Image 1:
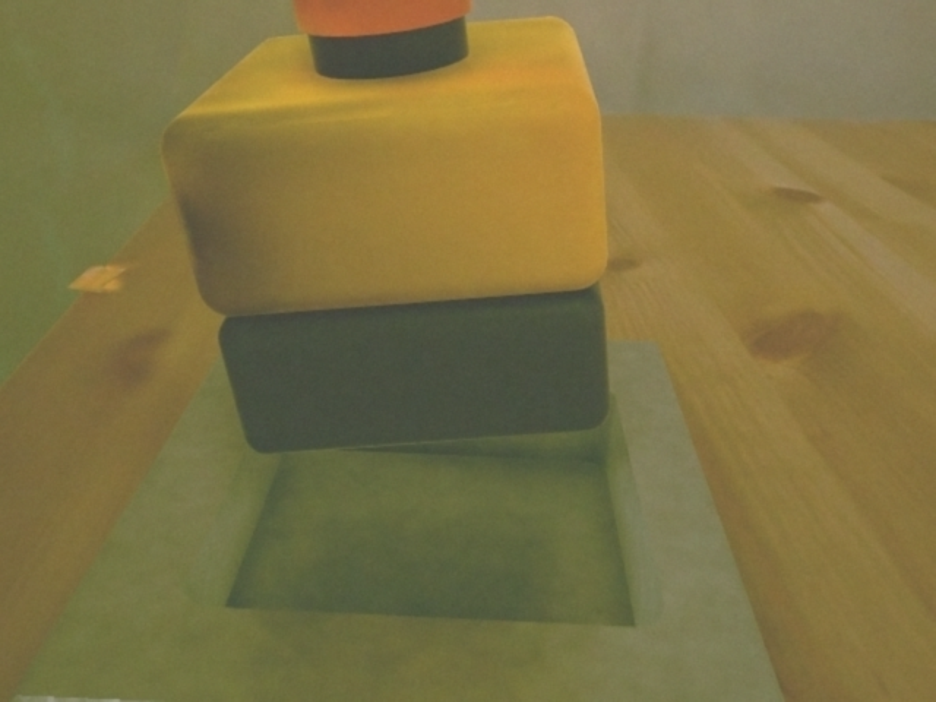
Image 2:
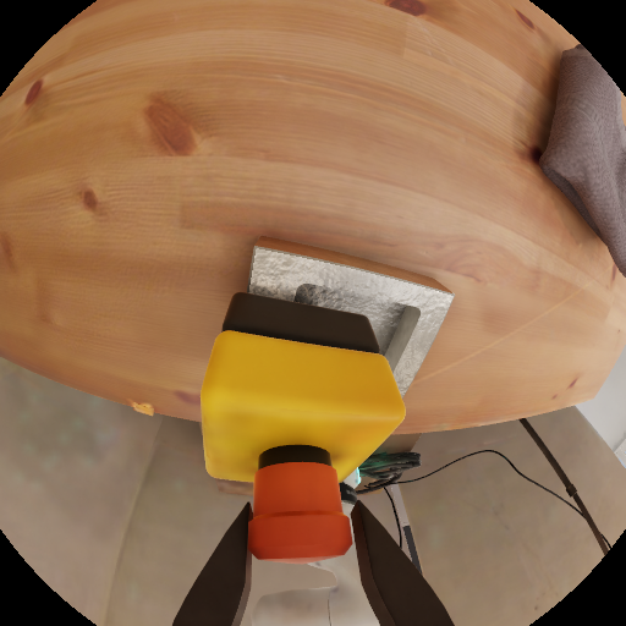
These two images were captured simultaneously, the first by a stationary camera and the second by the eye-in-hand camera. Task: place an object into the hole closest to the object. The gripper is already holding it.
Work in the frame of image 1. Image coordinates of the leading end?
(438,359)
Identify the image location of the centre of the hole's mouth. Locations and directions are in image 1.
(436,475)
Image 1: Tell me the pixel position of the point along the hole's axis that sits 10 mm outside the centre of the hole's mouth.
(436,430)
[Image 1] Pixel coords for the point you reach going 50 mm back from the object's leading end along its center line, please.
(405,139)
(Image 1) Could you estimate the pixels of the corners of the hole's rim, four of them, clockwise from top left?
(280,372), (613,386), (669,628), (174,606)
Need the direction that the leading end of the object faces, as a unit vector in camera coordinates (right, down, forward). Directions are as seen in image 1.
[0.12, 0.88, 0.46]
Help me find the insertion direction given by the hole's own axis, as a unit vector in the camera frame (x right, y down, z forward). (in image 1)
[-0.03, 0.90, 0.45]
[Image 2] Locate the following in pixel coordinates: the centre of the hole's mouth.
(346,351)
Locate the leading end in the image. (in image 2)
(289,351)
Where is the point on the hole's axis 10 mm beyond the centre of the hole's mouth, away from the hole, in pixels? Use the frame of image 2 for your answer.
(349,361)
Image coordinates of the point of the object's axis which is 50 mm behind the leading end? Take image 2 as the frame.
(290,428)
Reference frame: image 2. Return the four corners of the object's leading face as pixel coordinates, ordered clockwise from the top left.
(234,288), (369,314), (329,394), (226,379)
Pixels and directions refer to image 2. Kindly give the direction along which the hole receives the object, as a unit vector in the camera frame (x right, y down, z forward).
[-0.07, -0.45, 0.89]
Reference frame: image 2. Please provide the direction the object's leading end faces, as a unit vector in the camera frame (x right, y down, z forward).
[-0.06, -0.58, 0.81]
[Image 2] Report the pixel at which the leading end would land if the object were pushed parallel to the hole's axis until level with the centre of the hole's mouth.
(289,344)
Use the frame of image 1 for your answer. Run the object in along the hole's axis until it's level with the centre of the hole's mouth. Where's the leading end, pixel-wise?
(438,387)
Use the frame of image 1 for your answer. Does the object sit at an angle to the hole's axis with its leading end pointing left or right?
Right
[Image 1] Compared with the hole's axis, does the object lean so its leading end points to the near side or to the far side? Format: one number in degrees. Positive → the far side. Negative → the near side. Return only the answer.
1.0
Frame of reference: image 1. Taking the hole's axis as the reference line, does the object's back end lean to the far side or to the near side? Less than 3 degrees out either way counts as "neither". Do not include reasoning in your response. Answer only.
neither
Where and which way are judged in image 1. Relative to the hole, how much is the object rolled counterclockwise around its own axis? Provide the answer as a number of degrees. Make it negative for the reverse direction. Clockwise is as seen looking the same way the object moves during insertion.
-0.9
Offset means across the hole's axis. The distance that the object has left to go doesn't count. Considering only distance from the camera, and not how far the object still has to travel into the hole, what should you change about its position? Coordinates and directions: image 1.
Move it closer to the camera
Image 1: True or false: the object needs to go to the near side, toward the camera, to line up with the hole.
True
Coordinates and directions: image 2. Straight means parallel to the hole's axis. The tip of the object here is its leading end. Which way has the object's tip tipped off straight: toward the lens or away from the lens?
Toward the lens, by 8.4°.
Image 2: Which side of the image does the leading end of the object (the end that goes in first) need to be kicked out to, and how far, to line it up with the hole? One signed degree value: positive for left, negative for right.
1.9°
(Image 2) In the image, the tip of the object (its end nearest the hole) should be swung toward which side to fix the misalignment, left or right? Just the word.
left
